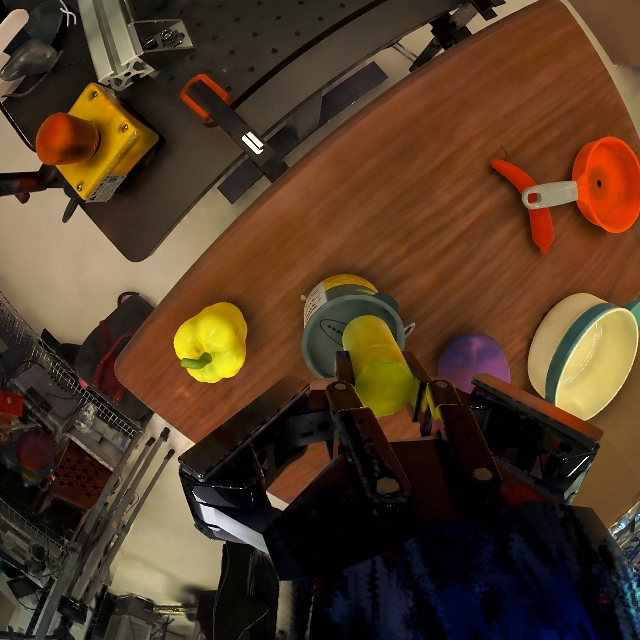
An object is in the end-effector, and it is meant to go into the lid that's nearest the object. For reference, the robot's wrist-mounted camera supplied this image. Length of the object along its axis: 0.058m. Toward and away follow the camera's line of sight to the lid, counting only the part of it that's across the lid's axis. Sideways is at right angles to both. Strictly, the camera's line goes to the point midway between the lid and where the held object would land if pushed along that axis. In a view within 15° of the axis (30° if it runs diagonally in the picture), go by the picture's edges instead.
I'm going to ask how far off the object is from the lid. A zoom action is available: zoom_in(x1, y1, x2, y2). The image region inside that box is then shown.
zoom_in(240, 210, 470, 440)
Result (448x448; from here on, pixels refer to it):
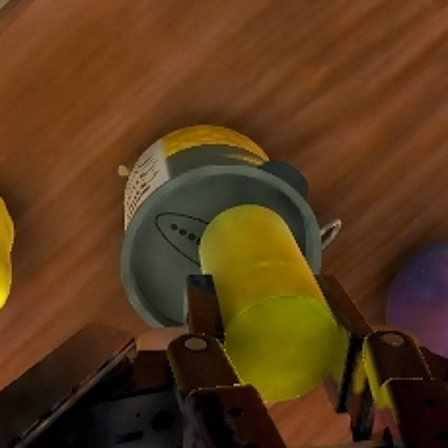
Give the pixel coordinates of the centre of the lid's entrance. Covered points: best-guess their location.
(223, 263)
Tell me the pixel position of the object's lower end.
(246, 248)
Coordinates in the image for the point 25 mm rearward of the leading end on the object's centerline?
(258, 285)
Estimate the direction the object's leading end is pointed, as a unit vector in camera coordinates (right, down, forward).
[0.00, -0.36, 0.93]
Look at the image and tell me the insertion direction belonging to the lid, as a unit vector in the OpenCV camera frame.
[-0.05, -0.37, 0.93]
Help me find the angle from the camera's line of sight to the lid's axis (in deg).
28
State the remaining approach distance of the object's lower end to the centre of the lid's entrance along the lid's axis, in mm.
3.5 mm
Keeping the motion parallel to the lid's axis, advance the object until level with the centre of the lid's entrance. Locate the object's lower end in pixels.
(244, 244)
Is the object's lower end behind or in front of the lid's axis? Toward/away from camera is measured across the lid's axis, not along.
in front
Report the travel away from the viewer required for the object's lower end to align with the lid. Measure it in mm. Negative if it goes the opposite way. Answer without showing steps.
3.8
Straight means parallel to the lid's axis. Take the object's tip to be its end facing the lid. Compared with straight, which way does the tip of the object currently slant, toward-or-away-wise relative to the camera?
Away from the camera
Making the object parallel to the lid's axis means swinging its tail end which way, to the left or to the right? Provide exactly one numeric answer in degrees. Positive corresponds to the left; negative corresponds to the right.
-2
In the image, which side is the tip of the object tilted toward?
Right
